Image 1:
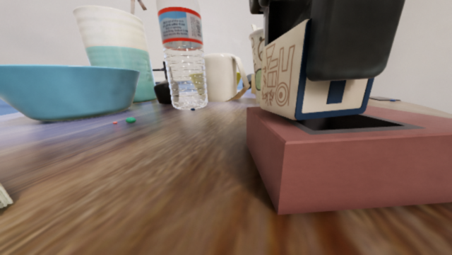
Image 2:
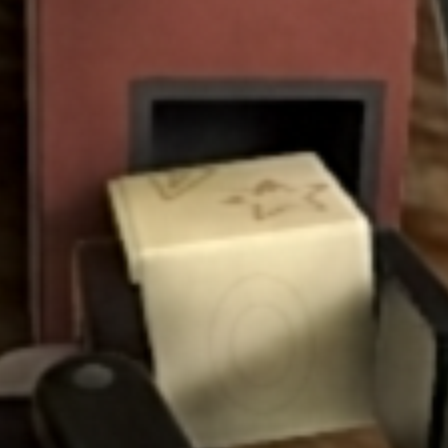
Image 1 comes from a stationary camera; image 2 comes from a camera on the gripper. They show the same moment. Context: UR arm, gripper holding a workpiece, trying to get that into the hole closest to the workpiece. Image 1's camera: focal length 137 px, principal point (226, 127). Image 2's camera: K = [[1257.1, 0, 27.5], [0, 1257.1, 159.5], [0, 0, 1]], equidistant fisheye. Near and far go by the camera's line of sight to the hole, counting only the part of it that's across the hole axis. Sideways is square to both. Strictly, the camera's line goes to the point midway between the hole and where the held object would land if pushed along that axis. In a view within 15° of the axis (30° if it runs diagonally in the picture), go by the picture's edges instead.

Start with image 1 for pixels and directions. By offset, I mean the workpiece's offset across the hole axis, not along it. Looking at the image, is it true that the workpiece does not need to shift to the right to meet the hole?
No
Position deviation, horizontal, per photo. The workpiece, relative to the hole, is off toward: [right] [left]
Left
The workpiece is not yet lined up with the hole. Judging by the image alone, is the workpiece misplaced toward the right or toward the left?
Toward the left
